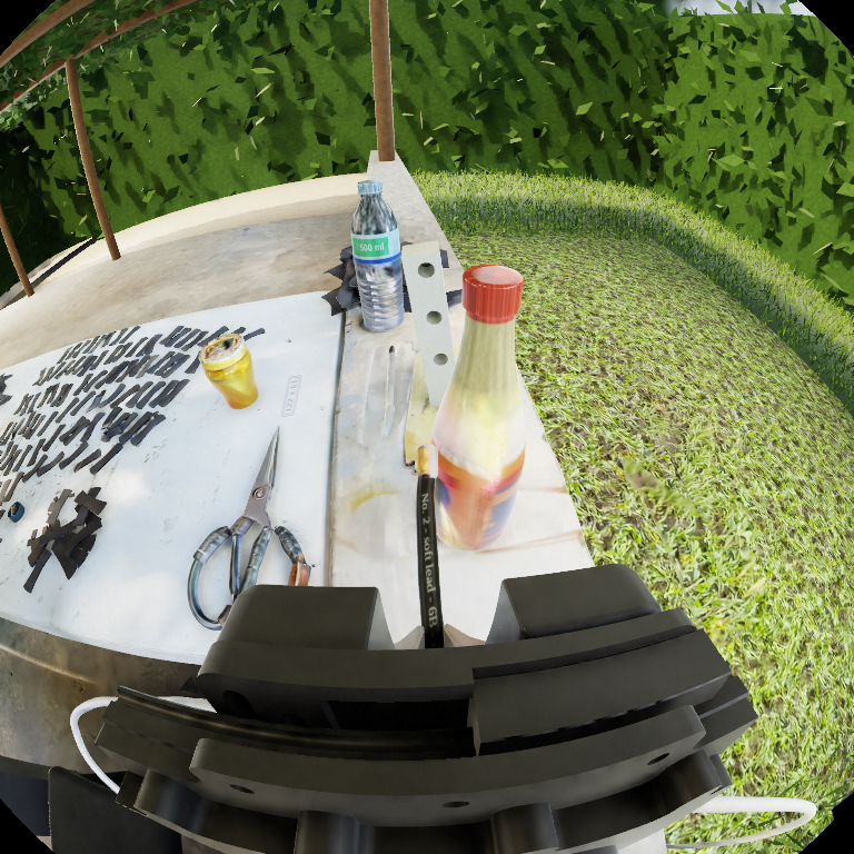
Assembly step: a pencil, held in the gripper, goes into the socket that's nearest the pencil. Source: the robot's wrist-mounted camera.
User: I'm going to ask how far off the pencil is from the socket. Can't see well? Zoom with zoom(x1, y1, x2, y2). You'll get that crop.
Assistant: zoom(320, 280, 610, 570)
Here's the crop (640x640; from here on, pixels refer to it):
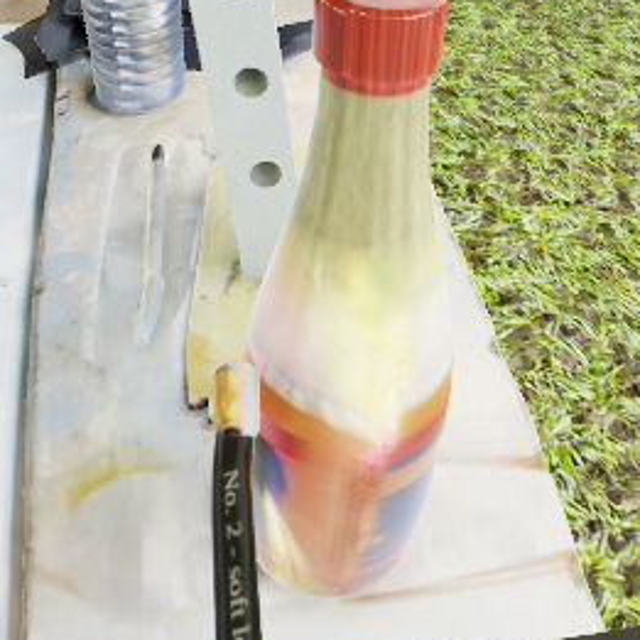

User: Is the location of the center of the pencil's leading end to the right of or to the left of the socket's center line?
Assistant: left

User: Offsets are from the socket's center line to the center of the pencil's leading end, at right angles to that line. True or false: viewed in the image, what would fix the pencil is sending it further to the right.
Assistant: True

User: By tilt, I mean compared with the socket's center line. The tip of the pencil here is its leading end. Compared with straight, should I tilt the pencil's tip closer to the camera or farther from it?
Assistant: Closer to the camera.

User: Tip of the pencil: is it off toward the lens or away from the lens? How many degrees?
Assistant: Away from the lens, 3°

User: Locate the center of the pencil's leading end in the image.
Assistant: (236, 375)

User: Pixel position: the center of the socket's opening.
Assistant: (251, 82)

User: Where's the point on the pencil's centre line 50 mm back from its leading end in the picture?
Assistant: (243, 535)

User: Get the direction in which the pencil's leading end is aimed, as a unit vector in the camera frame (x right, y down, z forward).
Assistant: [-0.03, -0.67, 0.74]

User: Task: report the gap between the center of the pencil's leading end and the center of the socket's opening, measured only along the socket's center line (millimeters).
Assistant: 153 mm

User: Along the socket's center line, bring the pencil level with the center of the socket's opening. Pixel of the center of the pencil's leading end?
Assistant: (230, 82)
